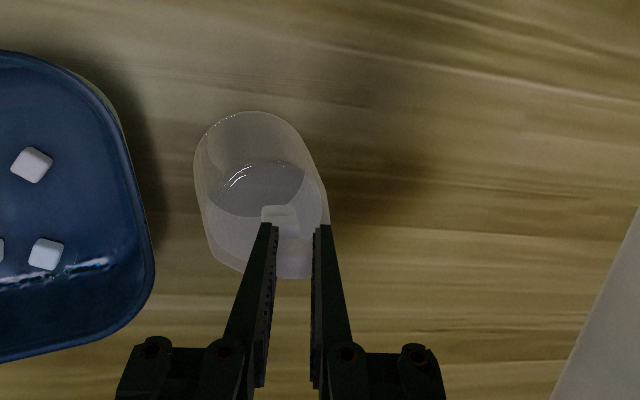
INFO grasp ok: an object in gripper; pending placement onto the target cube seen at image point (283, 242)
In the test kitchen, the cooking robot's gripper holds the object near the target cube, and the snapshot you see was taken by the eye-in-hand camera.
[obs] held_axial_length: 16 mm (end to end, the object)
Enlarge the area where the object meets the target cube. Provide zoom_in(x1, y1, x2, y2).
zoom_in(230, 190, 340, 300)
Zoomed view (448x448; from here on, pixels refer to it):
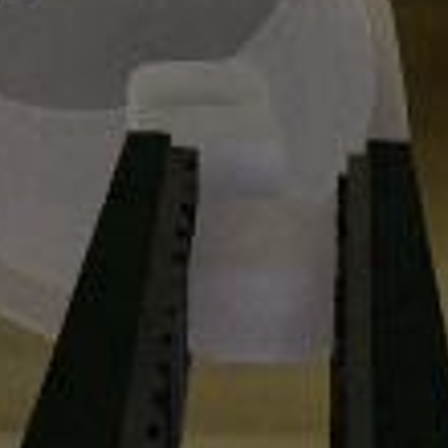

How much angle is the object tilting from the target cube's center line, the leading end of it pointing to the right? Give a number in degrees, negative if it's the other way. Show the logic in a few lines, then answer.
Leading end at [266, 240]
10 mm back along its center line: [262, 288]
If it were straight, that would be at [283, 285]
The difference has a component of 20.4 px to the left
At about 9.44 px/mm, that's 20.4 / 9.44 = 2.2 mm
Its tail end leans asin(2.2 / 10) = 13° that way, so its leading end points to the right
Answer: 13

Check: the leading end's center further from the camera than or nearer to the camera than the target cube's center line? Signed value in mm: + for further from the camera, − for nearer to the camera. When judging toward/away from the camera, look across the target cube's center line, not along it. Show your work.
Leading end at [266, 240], target cube at [217, 212]
Gap along the axis ≈ 3.4 mm
Pushed straight on, it lands at [261, 226]
Its miss has a component of 28.0 px further from the camera
Scale that way ≈ 7.76 px/mm
Offset = 28.0 / 7.76 = 3.6 mm
Answer: 3.6

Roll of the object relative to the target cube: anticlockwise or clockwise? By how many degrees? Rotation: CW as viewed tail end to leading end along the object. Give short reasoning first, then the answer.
Across its leading end, its midline runs from [196, 238] to [336, 243]
Matched to the target cube, that would run from [196, 237] to [336, 243]
So it's rolled about 0°
Answer: 0°

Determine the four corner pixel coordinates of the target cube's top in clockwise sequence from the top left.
[151, 155], [285, 147], [280, 267], [150, 276]

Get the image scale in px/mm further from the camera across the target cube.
7.8

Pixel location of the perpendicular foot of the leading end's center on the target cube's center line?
[222, 226]

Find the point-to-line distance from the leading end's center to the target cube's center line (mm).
5.4 mm
